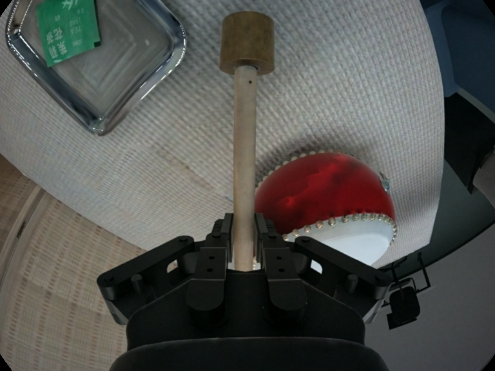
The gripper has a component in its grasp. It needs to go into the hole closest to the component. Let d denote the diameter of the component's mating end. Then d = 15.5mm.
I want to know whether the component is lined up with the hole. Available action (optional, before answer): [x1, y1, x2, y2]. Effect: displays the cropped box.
[200, 30, 300, 130]
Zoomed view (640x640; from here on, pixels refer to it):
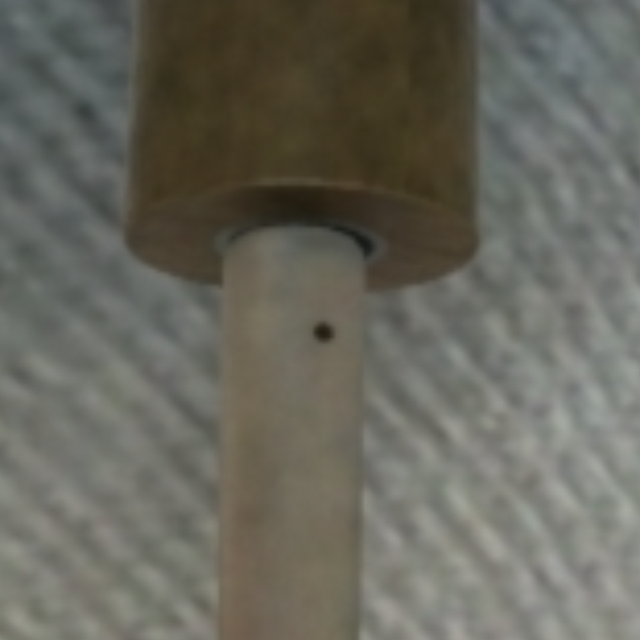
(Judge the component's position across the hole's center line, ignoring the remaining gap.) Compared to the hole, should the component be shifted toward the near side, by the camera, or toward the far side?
Toward the far side, 8.2 mm.
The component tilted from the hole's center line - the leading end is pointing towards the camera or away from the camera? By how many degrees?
0 degrees
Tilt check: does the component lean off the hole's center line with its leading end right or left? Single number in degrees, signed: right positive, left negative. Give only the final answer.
-1
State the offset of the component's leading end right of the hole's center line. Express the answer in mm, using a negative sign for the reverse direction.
-0.7
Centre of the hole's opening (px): [301, 246]
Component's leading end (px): [294, 240]
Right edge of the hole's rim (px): [375, 248]
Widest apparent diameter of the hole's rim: 146 px
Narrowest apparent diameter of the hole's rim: 45 px
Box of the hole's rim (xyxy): [227, 222, 373, 267]
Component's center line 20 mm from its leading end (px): [292, 409]
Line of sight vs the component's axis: 71 degrees
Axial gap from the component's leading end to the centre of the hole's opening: 2.2 mm
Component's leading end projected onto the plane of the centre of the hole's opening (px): [295, 223]
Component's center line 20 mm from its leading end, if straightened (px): [290, 409]
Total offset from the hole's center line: 8.3 mm
